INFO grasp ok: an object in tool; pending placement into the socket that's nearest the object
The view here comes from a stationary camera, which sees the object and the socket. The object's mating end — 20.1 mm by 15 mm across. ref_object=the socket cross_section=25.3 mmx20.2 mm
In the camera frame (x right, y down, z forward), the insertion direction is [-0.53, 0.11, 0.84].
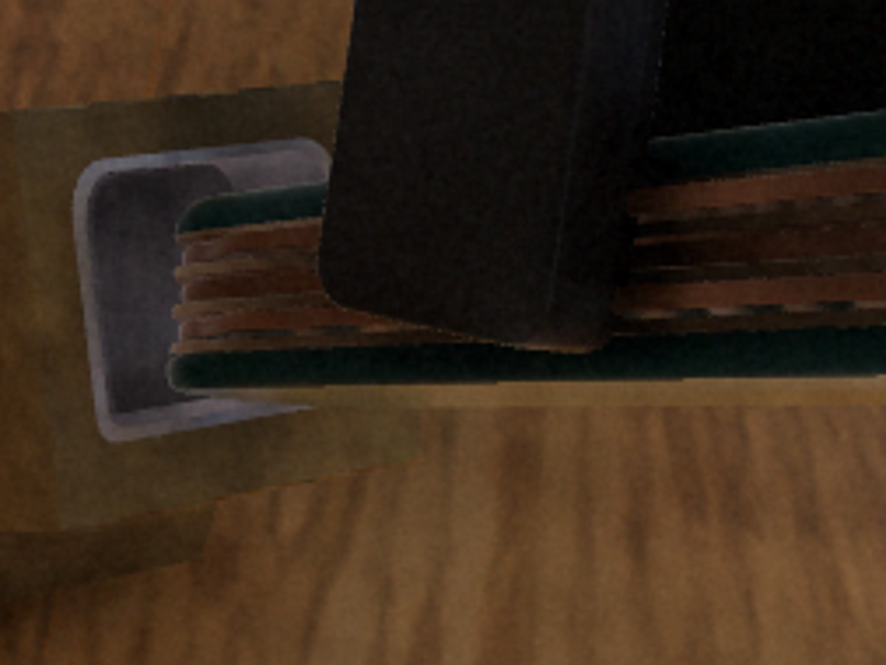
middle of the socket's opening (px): (221, 284)
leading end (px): (223, 308)
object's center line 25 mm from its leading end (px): (432, 295)
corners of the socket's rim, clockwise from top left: (79, 174), (324, 147), (355, 388), (110, 430)
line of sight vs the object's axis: 37°
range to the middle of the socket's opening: 21.5 cm
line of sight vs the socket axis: 38°
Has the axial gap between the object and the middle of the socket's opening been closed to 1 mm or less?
yes
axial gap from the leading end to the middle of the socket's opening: 0.7 mm
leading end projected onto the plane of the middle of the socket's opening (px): (217, 308)
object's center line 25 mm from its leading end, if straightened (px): (439, 295)
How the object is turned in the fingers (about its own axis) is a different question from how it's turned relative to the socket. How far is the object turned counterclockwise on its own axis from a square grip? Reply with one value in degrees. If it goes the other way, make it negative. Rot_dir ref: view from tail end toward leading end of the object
-1
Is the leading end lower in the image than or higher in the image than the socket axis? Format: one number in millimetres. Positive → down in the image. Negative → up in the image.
+1.9
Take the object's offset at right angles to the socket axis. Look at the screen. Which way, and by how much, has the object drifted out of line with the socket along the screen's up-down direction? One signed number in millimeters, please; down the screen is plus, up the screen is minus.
+1.9 mm
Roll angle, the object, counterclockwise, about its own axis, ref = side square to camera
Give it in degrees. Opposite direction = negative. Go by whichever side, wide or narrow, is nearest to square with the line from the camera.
-8
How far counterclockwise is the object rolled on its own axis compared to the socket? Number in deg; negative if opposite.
-12
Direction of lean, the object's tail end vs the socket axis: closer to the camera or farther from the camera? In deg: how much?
1° closer
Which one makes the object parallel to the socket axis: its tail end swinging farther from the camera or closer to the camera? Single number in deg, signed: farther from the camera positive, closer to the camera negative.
+1
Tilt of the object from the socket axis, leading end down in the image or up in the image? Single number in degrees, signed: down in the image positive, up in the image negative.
0
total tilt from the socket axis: 1°
